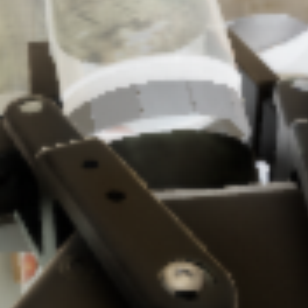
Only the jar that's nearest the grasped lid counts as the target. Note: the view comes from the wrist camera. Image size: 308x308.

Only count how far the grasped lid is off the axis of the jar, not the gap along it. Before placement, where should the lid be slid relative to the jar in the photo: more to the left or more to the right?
It should be slid more to the right.
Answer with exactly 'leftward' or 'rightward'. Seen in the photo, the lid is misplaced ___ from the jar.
leftward
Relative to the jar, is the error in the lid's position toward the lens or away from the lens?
Away from the lens
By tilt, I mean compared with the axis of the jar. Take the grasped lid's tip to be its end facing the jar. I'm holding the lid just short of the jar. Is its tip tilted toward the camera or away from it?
Away from the camera.
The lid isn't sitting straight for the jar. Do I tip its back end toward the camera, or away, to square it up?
Away
